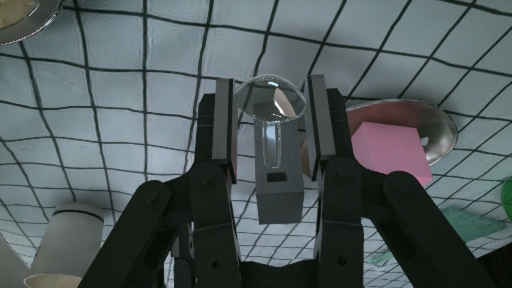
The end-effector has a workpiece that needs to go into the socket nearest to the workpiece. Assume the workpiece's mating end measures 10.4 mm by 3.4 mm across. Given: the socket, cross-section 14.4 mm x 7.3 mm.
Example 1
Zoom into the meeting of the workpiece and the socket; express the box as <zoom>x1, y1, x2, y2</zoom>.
<zoom>220, 110, 320, 210</zoom>
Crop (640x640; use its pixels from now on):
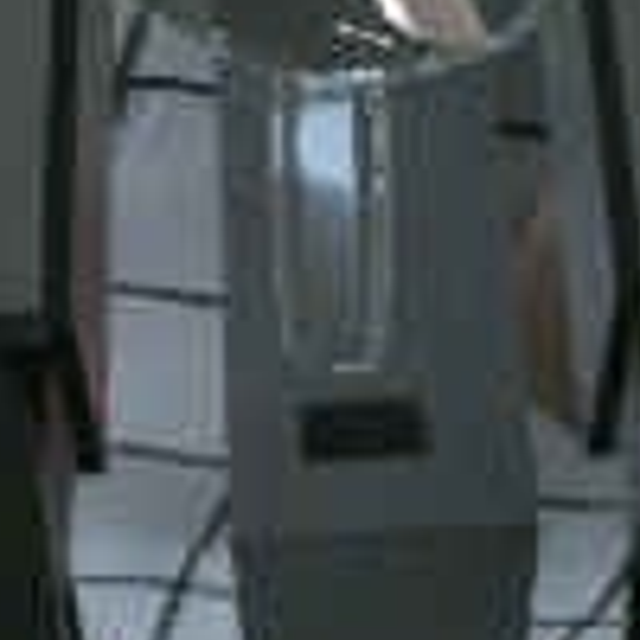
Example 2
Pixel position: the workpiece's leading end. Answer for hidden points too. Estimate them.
(335, 356)
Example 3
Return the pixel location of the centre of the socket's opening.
(361, 428)
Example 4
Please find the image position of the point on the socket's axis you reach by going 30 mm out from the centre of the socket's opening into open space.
(360, 276)
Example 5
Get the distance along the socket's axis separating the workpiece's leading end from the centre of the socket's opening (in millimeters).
6 mm
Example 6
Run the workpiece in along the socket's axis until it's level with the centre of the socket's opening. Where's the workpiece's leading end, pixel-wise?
(336, 382)
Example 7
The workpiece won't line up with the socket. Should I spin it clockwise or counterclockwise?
Spin it 8.8° counterclockwise.
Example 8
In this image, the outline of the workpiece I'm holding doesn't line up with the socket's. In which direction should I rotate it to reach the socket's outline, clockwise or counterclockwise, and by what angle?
Counterclockwise, 8.8°.
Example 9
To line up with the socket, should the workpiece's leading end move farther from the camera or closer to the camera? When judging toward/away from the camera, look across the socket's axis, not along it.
Closer
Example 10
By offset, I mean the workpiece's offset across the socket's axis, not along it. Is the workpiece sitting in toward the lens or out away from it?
out
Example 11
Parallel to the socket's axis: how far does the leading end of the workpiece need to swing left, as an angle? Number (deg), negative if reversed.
-0.4
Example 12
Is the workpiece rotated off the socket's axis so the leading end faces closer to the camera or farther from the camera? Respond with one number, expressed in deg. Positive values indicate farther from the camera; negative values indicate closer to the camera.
+15.4
